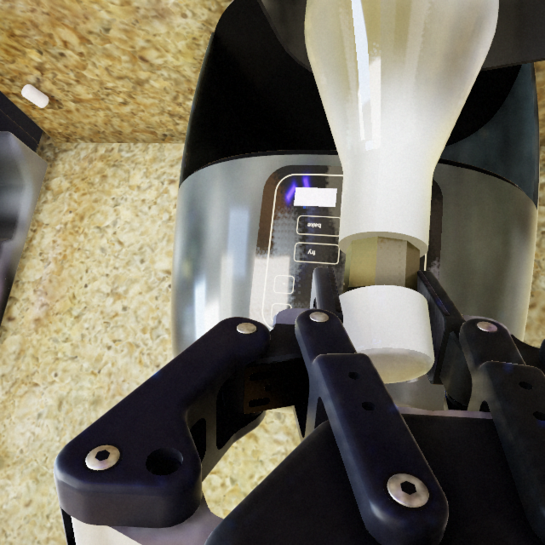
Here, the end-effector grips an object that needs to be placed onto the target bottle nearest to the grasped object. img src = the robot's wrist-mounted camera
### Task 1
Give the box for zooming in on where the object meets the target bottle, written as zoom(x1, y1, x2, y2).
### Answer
zoom(290, 230, 470, 410)
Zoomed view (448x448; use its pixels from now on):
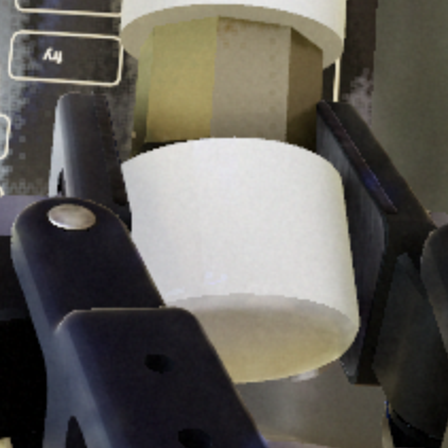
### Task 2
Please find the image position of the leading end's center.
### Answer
(216, 197)
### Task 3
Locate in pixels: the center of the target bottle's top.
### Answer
(222, 163)
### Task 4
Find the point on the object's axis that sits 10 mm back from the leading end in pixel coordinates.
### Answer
(223, 270)
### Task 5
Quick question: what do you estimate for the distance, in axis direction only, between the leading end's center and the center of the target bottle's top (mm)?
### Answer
7.1
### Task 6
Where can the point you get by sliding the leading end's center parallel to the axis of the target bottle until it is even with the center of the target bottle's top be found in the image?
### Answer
(220, 144)
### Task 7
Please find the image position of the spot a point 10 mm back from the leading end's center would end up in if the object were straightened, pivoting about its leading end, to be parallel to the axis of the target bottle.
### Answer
(211, 275)
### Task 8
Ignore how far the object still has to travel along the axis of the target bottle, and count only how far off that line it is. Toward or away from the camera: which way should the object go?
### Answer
Away from the camera
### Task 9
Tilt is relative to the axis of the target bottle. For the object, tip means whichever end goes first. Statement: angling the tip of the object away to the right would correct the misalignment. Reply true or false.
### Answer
true
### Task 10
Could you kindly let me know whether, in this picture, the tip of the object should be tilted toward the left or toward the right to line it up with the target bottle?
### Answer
The tip should be tilted toward the right.
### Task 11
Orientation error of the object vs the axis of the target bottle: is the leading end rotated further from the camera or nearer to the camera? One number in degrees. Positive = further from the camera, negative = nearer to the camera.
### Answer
13
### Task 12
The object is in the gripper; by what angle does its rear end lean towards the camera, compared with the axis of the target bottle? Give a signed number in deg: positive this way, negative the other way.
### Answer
13
